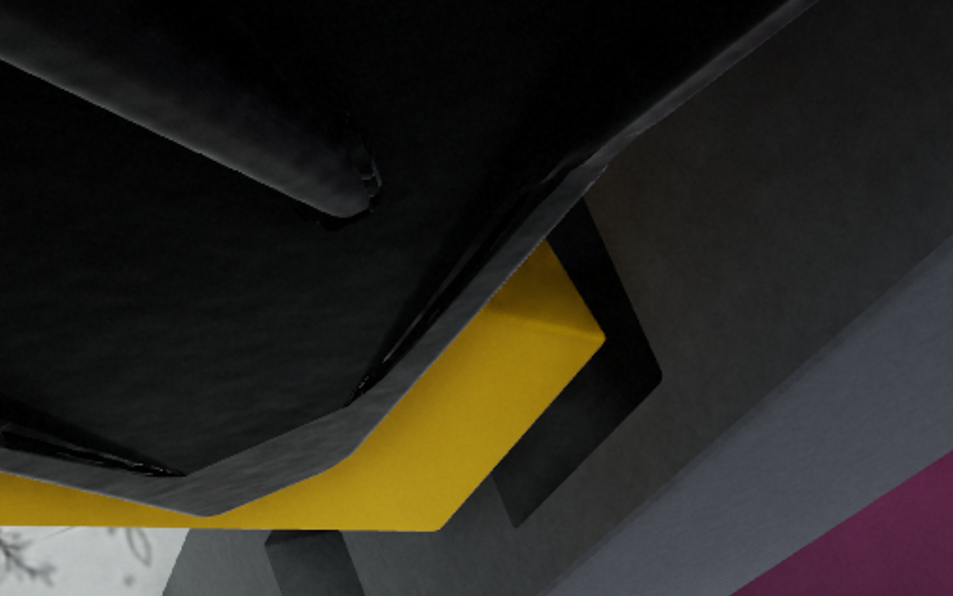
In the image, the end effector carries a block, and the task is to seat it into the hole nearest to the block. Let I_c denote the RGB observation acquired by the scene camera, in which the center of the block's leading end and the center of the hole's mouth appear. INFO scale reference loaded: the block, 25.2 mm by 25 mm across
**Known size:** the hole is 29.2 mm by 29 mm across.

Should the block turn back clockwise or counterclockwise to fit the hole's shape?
clockwise
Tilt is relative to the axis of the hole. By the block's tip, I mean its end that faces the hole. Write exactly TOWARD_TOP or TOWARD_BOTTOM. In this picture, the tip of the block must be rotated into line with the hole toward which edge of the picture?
TOWARD_TOP
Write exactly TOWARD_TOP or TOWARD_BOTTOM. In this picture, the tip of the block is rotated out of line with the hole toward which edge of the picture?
TOWARD_BOTTOM
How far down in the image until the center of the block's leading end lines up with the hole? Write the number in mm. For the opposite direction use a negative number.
-0.5
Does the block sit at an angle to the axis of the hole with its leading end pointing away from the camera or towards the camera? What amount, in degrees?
Away, 13°
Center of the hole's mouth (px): (520, 322)
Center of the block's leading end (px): (461, 334)
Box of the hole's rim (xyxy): [411, 73, 665, 531]
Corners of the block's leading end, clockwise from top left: (480, 124), (614, 339), (442, 534), (338, 330)
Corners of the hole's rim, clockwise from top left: (527, 73), (665, 378), (514, 531), (411, 280)
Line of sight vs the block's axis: 48°
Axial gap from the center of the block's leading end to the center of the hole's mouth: 6.2 mm
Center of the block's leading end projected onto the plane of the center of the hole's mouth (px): (519, 328)
